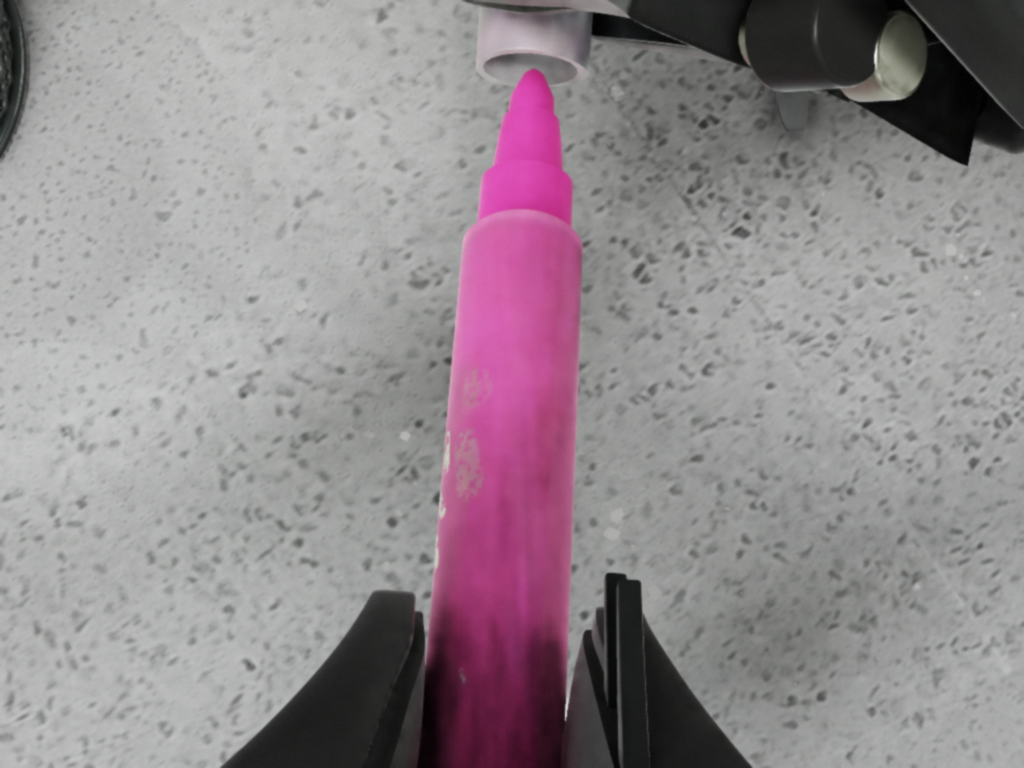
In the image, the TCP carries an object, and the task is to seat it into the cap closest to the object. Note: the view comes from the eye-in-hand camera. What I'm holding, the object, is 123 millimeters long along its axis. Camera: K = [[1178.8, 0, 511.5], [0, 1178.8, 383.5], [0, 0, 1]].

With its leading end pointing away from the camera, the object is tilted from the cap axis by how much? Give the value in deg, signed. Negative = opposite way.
17

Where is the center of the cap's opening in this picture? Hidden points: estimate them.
(530, 69)

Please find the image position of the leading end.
(534, 71)

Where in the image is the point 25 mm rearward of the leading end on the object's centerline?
(523, 239)

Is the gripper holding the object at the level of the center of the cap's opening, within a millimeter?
yes

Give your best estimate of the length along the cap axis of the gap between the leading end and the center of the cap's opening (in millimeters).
0.5

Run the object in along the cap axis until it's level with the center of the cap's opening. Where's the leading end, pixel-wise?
(534, 67)

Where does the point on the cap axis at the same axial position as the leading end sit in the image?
(530, 73)

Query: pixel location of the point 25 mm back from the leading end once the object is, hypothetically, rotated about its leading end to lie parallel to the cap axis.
(522, 259)

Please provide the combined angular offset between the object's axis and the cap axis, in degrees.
17

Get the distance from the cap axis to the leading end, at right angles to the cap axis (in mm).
1.1
